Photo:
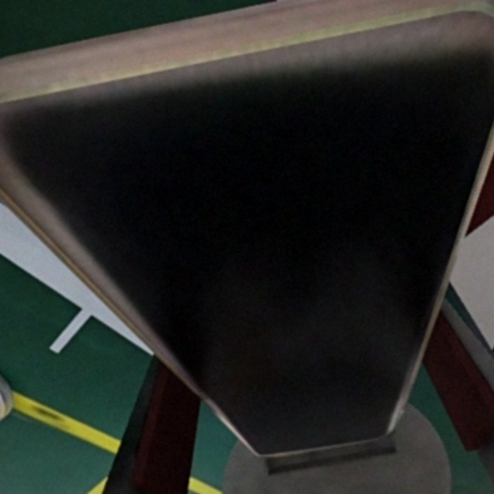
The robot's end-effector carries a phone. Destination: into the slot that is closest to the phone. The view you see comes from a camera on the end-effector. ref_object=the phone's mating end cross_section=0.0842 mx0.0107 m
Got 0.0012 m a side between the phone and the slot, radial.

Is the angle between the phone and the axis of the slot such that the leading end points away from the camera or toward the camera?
away
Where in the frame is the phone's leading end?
(326, 441)
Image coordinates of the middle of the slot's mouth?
(330, 455)
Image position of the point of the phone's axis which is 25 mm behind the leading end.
(323, 427)
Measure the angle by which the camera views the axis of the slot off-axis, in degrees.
37
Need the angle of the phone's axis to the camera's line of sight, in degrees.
18
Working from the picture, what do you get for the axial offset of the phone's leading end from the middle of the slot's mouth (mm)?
12.0
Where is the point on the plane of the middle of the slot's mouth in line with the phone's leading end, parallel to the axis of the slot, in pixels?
(329, 453)
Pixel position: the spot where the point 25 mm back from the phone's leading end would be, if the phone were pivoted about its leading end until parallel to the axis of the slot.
(320, 412)
